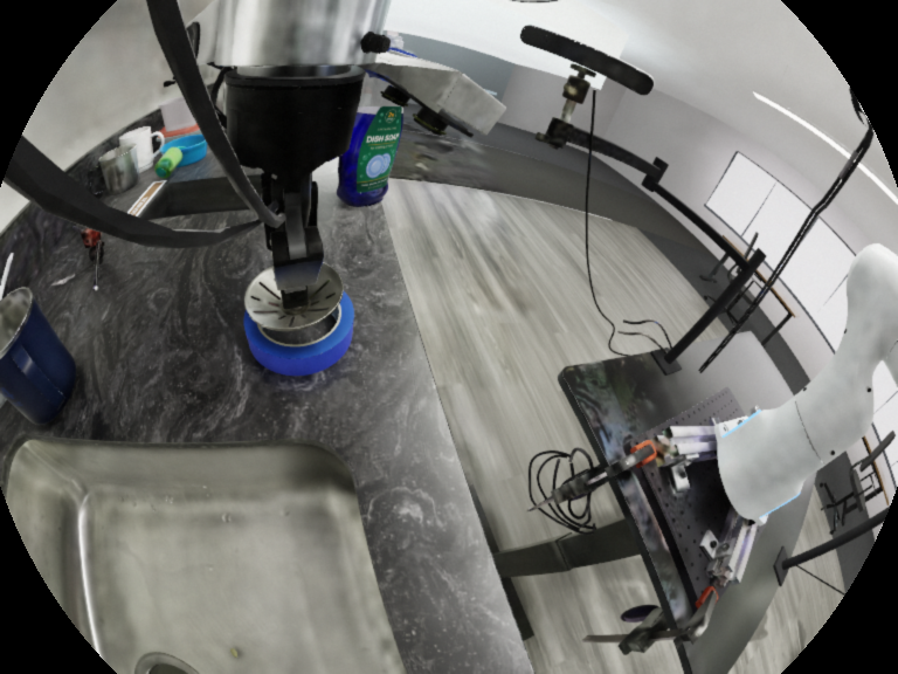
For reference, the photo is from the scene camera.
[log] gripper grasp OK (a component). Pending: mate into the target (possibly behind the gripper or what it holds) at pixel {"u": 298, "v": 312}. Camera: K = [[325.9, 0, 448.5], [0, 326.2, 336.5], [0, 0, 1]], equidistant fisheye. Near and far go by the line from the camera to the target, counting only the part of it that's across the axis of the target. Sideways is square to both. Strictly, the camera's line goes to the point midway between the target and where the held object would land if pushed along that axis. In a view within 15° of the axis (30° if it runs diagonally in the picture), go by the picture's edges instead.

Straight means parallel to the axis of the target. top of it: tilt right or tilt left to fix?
right
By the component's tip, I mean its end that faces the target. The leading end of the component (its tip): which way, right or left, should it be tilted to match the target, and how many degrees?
Left, 4°
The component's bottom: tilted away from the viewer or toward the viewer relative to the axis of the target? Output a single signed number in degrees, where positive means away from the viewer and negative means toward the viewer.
1
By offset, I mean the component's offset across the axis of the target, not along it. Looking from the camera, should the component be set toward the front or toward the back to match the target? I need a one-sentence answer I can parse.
It should be set toward the back.
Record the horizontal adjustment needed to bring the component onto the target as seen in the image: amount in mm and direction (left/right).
2 mm right
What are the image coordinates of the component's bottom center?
[295, 305]
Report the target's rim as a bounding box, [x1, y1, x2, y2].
[258, 284, 339, 344]
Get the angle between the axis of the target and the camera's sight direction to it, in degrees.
45
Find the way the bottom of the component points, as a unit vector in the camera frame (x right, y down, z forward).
[-0.21, 0.63, 0.75]
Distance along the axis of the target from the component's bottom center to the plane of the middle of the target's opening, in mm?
17 mm
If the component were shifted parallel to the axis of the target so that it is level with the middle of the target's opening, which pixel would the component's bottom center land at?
[297, 319]
